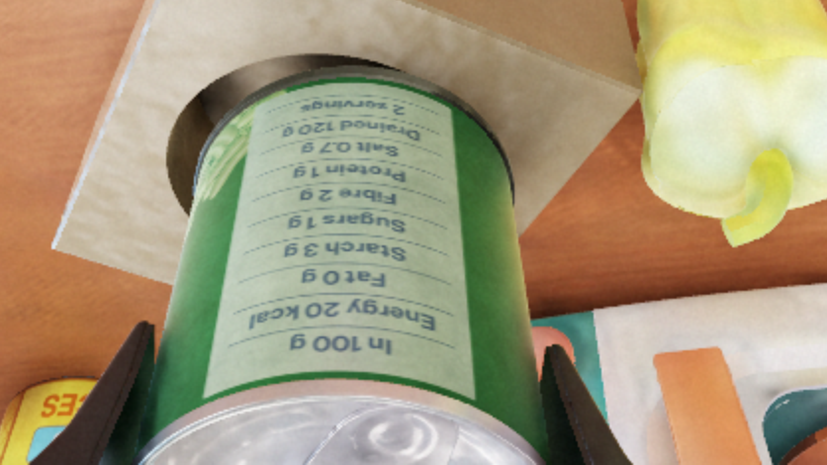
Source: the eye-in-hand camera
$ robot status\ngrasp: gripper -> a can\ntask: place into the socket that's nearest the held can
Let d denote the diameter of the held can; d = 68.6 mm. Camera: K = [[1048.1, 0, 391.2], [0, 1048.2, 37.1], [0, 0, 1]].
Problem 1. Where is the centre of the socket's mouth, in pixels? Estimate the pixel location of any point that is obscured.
(326, 176)
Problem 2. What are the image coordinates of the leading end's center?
(354, 196)
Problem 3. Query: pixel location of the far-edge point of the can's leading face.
(344, 307)
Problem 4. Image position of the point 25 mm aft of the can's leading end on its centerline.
(351, 281)
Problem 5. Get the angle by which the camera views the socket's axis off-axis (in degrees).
47
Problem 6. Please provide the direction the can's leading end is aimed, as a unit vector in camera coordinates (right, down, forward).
[0.00, -0.54, 0.84]
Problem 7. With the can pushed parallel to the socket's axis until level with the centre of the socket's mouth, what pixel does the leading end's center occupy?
(356, 178)
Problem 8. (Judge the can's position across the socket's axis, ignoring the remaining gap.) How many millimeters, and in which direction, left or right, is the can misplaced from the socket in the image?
7 mm, right
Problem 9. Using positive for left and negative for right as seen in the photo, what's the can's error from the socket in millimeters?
-7 mm
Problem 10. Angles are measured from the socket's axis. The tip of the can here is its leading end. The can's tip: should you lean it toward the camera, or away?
toward
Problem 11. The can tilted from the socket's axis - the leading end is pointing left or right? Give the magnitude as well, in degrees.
1° left
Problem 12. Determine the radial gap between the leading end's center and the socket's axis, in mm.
7
